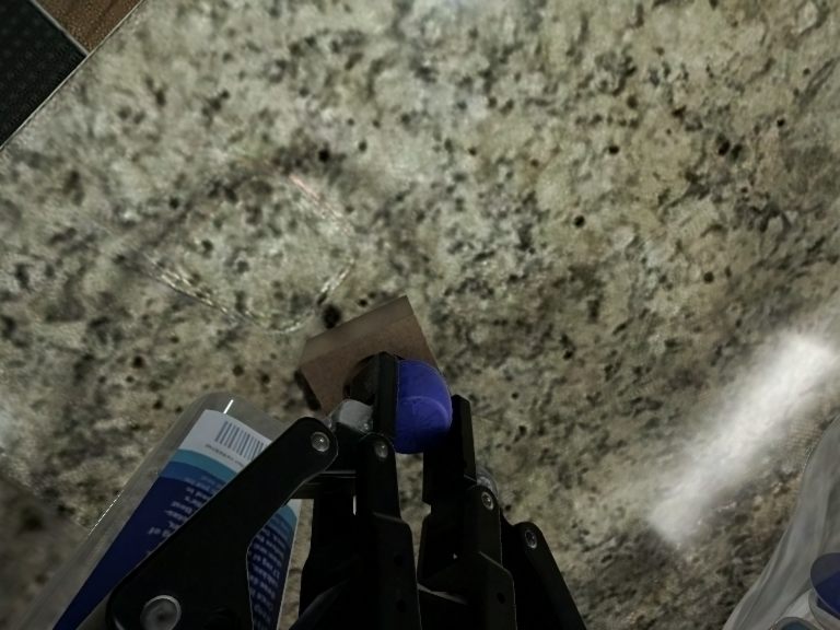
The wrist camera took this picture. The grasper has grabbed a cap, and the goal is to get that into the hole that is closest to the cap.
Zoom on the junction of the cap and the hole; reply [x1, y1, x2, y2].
[310, 260, 550, 500]
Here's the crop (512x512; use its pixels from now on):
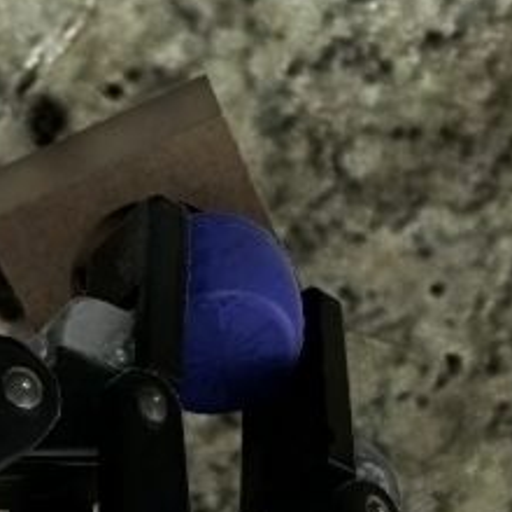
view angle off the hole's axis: 25°
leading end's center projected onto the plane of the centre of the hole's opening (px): [204, 269]
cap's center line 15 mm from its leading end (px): [216, 326]
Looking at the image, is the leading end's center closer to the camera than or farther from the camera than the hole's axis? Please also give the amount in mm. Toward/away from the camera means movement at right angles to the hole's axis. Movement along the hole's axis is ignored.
0.3 mm closer
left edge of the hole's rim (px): [71, 295]
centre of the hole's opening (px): [156, 279]
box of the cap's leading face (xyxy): [126, 208, 283, 340]
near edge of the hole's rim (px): [142, 200]
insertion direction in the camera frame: [-0.13, -0.27, 0.95]
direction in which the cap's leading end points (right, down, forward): [-0.15, -0.42, 0.89]
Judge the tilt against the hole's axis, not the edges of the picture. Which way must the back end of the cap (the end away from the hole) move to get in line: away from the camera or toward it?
Toward it
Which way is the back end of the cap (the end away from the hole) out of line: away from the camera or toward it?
Away from the camera
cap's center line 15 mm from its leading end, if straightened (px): [214, 314]
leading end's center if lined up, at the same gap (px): [156, 287]
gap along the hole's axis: 3.2 mm
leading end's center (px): [206, 276]
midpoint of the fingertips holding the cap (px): [217, 276]
